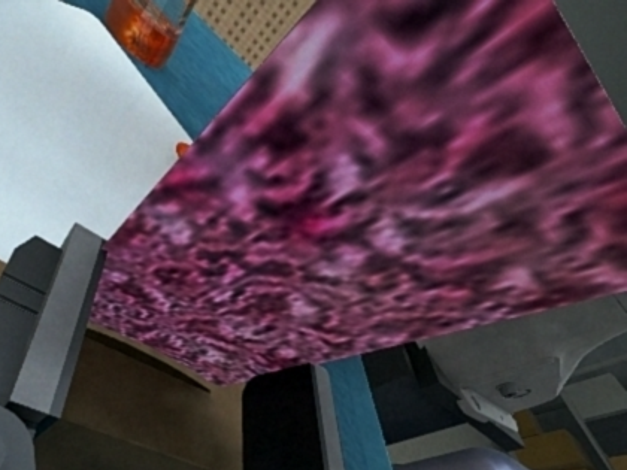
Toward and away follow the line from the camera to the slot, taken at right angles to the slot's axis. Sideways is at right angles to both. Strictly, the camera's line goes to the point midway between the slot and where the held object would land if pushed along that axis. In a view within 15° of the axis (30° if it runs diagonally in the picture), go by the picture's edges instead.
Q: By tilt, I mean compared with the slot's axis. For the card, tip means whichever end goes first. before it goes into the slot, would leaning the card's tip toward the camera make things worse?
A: no
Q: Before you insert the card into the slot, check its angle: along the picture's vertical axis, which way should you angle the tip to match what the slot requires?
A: Down
